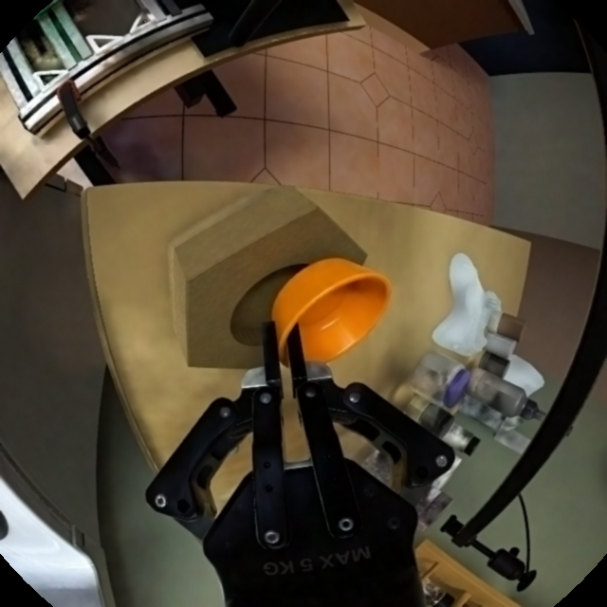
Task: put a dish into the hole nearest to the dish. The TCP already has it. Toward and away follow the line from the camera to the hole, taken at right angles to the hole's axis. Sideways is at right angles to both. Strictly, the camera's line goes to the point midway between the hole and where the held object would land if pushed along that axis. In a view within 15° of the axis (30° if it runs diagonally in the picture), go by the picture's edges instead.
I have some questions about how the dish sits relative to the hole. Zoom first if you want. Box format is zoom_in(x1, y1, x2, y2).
zoom_in(180, 150, 420, 390)
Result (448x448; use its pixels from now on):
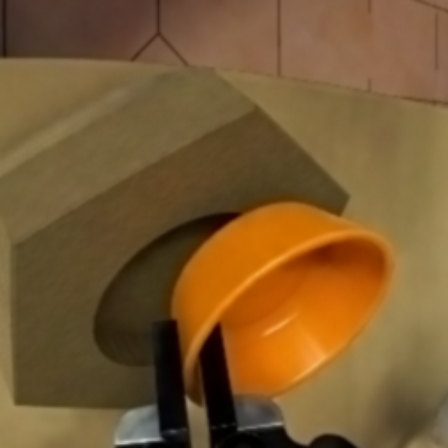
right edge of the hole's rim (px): [271, 233]
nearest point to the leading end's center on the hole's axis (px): [205, 318]
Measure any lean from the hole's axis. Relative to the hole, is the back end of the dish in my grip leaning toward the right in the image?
No
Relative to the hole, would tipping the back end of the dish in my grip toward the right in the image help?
Yes
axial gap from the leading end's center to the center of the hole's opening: 10.6 mm
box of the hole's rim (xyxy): [93, 212, 275, 366]
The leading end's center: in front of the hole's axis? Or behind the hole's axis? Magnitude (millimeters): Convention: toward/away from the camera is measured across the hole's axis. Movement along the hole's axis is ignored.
in front, 4.5 mm
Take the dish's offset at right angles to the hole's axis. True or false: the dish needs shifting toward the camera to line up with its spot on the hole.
False
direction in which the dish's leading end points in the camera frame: [-0.49, -0.67, 0.56]
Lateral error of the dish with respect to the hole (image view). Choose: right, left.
Right
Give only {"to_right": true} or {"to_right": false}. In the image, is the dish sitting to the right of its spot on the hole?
{"to_right": true}
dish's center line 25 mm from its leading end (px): [293, 327]
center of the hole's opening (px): [189, 297]
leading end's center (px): [251, 273]
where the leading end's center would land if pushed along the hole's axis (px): [234, 253]
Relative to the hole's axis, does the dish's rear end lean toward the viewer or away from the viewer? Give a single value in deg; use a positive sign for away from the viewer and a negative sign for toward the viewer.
-3
